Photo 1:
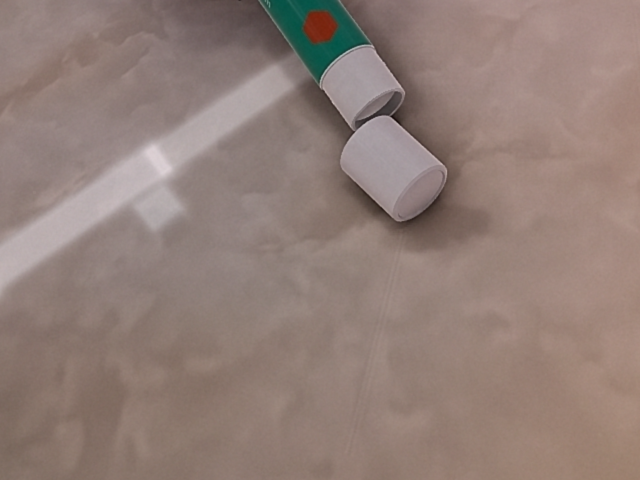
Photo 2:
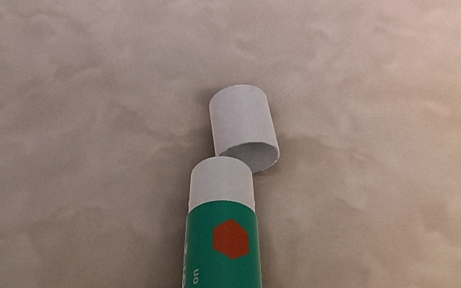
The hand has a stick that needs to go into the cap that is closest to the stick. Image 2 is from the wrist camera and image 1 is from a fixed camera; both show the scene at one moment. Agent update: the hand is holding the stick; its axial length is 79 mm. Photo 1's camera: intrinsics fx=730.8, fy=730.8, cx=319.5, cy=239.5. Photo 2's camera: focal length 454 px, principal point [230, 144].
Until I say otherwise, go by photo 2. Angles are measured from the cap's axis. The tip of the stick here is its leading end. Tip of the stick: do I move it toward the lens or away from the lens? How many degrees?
Toward the lens, 12°
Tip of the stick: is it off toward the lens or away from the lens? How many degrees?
Away from the lens, 12°
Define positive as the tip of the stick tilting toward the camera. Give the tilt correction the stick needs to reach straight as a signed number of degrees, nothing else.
12
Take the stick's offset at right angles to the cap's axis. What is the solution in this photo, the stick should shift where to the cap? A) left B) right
B
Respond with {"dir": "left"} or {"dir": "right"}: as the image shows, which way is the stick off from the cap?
{"dir": "left"}
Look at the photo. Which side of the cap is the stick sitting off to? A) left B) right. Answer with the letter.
A
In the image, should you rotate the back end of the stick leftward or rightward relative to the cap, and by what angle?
Rightward, 6°
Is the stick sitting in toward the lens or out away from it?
in
